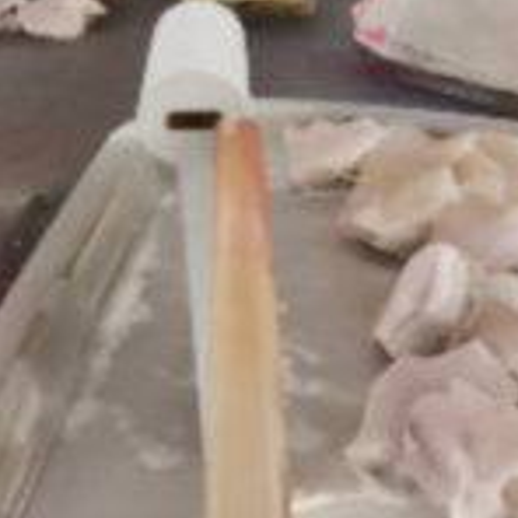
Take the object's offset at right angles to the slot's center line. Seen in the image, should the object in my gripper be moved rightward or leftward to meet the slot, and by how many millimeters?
Leftward, 6.3 mm
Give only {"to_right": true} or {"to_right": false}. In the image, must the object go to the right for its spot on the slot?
{"to_right": false}
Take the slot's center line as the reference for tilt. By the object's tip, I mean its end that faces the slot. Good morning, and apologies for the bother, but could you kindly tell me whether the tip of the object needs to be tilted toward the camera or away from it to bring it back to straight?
Away
